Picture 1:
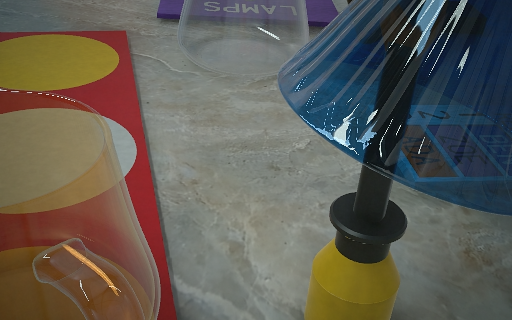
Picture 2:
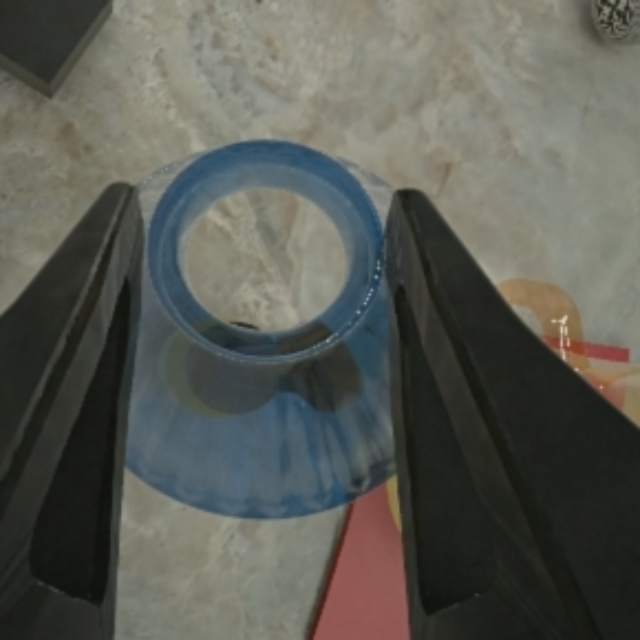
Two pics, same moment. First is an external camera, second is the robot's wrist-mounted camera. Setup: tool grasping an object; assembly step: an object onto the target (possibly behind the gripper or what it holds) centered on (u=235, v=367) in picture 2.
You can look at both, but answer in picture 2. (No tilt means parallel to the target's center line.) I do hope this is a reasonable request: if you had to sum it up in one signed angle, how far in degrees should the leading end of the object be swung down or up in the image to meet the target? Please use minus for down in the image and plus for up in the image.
+4°
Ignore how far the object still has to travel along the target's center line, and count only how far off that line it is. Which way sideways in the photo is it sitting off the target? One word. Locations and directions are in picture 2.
left
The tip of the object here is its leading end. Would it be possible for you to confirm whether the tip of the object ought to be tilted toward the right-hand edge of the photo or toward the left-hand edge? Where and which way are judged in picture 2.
It ought to be tilted toward the left-hand edge.
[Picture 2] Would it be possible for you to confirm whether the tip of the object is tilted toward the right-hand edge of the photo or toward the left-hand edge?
It is tilted toward the right-hand edge.
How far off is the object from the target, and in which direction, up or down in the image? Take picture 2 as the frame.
10.6 mm up
